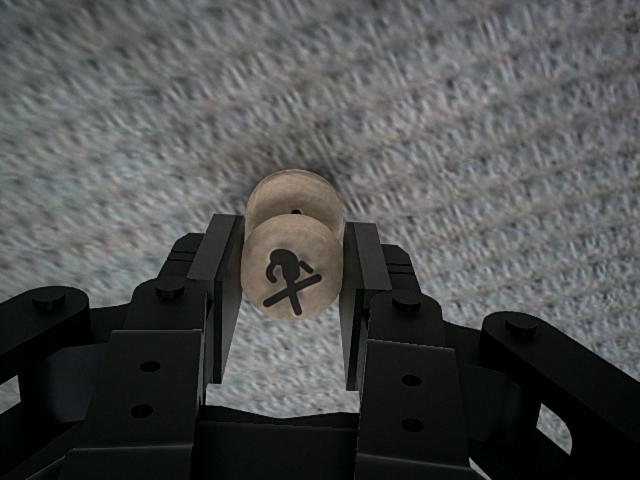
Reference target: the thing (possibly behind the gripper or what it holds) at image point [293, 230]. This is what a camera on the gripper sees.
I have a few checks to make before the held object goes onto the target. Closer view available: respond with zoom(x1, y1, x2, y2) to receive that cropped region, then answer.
zoom(200, 140, 390, 330)
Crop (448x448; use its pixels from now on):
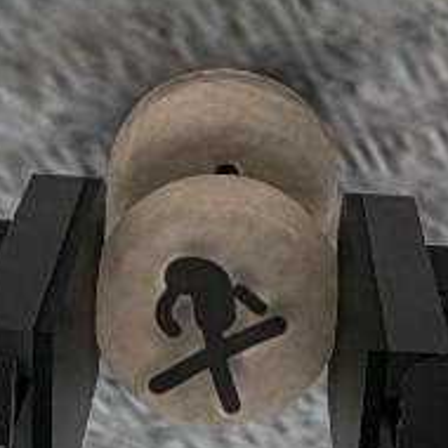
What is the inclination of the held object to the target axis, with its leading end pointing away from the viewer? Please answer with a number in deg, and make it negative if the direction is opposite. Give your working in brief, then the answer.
Leading end at (219, 279)
10 mm back along its center line: (216, 320)
If it were straight, that would be at (214, 346)
The difference has a component of 22.7 px toward the viewer
At about 7.45 px/mm, that's 22.7 / 7.45 = 3.0 mm
Its tail end leans asin(3.0 / 10) = 17° that way, so its leading end points away from the viewer
So: 17
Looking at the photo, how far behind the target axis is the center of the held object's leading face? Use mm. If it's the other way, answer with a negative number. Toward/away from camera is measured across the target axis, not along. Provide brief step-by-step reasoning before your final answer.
Leading end at (219, 279), target at (220, 212)
Gap along the axis ≈ 10.3 mm
Pushed straight on, it lands at (224, 215)
Its miss has a component of 2.4 px away from the viewer
Scale that way ≈ 7.2 px/mm
Offset = 2.4 / 7.2 = 0.3 mm
So: 0.3
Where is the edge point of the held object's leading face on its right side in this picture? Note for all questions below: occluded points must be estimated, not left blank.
(335, 287)
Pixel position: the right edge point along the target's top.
(331, 221)
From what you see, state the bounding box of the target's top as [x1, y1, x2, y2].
[111, 123, 330, 293]
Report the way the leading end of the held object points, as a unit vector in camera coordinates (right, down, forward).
[-0.01, -0.38, 0.92]
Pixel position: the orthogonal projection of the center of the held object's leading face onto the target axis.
(215, 276)
